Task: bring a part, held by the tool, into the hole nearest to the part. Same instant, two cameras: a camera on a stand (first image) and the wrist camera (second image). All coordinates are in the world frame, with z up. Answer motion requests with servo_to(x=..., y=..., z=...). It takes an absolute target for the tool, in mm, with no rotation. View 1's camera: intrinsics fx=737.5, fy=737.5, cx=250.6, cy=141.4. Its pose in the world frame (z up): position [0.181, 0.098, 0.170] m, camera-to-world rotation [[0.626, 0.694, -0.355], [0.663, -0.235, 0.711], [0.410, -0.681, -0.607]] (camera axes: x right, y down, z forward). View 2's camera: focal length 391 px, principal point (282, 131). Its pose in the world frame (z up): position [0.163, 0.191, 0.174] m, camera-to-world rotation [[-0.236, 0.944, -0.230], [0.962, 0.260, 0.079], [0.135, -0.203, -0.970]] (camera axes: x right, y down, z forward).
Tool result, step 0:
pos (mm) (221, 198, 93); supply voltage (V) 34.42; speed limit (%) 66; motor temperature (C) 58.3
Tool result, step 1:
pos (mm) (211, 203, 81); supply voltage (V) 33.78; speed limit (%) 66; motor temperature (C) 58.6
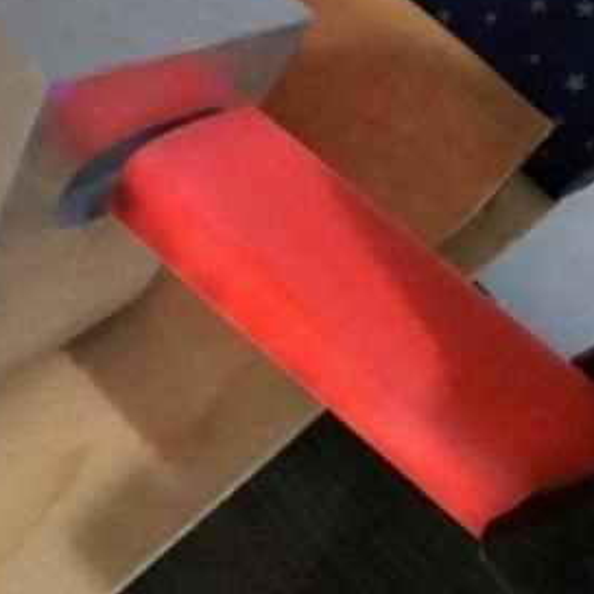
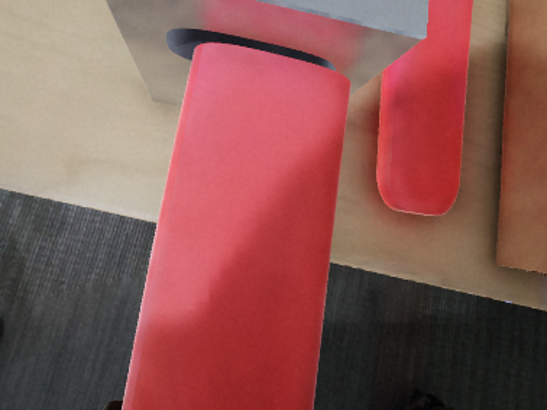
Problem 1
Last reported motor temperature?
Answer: 58.6 C

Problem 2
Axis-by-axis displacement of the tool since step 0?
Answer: (-10, 5, -12)

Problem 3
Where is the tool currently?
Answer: (211, 203, 81)

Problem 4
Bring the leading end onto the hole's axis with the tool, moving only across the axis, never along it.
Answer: servo_to(x=212, y=197, z=78)
